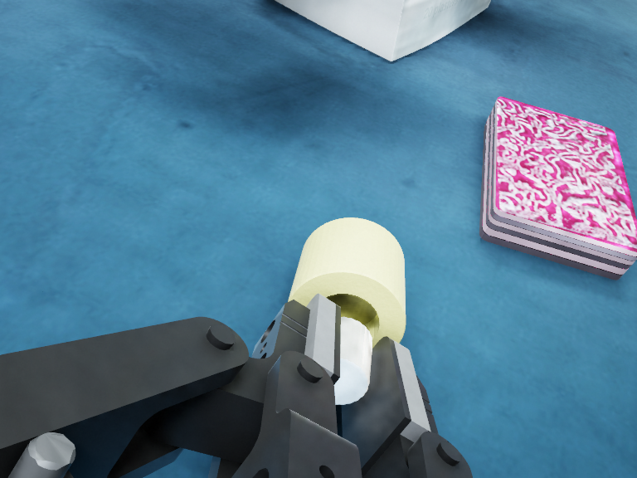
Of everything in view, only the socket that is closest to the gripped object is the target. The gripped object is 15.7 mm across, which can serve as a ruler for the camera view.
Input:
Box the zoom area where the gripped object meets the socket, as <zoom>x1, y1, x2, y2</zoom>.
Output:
<zoom>290, 270, 430, 410</zoom>
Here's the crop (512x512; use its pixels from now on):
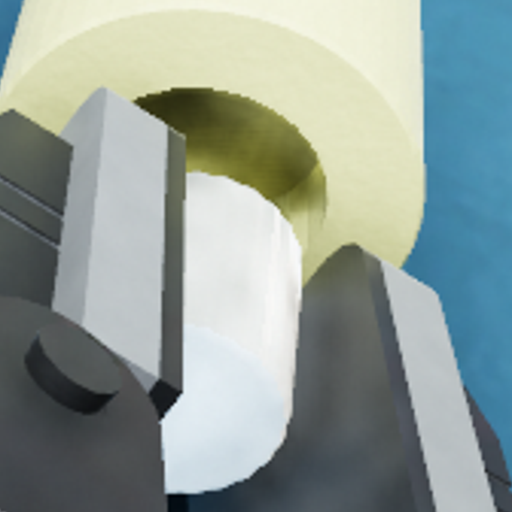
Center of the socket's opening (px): x=200, y=192
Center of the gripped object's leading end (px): x=193, y=256
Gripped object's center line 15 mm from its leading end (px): x=172, y=397
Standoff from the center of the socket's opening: 4 mm
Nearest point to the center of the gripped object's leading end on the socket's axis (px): x=195, y=227
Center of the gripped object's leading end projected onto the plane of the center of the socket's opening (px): x=198, y=221
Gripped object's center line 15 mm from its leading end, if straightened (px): x=175, y=398

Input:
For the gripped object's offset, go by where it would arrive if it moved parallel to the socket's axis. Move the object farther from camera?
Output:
No

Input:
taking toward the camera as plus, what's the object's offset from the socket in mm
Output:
-3 mm
